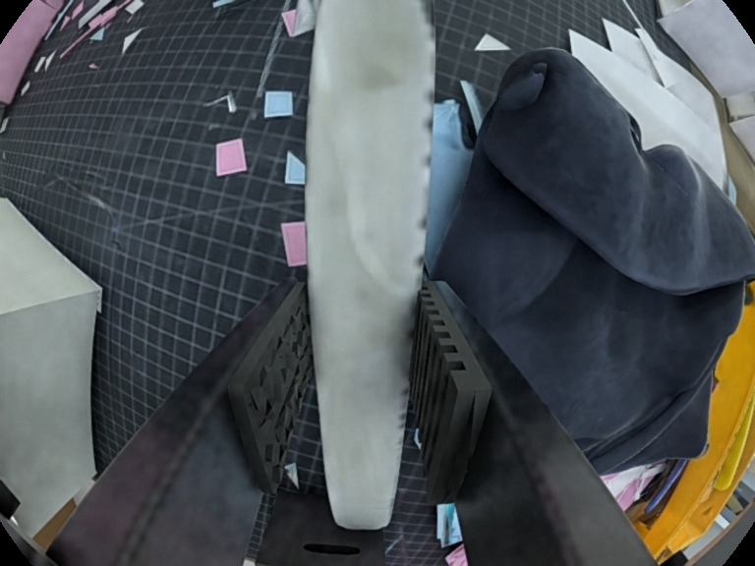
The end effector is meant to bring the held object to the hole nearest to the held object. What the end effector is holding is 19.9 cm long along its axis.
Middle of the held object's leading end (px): (362, 528)
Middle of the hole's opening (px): (331, 549)
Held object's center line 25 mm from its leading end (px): (362, 506)
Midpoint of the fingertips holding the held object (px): (363, 328)
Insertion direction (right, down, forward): [-0.05, 0.99, 0.13]
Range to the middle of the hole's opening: 15.8 cm
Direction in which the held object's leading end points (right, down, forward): [-0.04, 0.92, 0.38]
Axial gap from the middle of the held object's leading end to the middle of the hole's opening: 8.3 mm
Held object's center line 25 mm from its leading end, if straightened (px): (363, 494)
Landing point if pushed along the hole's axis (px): (361, 537)
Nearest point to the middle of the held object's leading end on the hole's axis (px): (331, 540)
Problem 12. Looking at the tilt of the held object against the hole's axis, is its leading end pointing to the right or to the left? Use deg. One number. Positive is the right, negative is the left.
1.8
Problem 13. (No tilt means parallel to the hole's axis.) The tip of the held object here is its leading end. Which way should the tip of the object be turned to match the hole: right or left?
Left
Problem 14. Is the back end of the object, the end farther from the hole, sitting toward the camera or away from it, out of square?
Toward the camera
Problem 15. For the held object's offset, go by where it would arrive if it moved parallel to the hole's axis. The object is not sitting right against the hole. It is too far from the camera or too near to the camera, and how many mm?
Too far from the camera, by 7.8 mm.
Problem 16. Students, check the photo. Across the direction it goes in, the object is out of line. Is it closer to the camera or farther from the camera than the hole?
Farther
